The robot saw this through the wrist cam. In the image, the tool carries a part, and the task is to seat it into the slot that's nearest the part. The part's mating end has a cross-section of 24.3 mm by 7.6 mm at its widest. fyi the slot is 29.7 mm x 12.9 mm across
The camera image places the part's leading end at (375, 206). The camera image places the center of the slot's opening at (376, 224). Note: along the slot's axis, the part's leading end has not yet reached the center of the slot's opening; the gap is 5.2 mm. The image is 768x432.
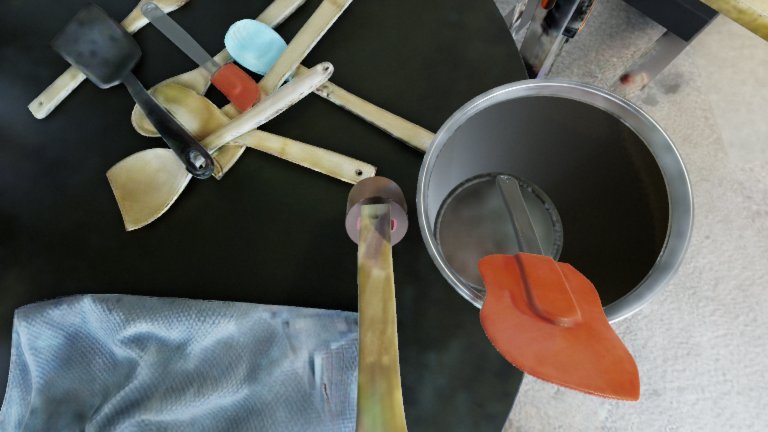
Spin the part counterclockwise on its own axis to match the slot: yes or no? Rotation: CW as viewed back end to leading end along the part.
no

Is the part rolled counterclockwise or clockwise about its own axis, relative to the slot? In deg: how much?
counterclockwise, 10 degrees

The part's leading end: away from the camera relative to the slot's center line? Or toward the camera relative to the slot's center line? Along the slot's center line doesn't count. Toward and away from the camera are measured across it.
toward

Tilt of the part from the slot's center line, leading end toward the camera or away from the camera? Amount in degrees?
0 degrees

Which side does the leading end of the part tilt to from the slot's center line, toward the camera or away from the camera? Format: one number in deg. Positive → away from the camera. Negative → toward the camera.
0

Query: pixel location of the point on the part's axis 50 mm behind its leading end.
(376, 243)

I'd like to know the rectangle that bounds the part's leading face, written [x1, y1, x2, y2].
[361, 202, 390, 211]

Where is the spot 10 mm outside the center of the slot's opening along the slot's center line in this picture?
(377, 231)

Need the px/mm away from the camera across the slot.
1.0

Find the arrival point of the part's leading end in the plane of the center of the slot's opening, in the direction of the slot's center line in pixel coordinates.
(375, 203)
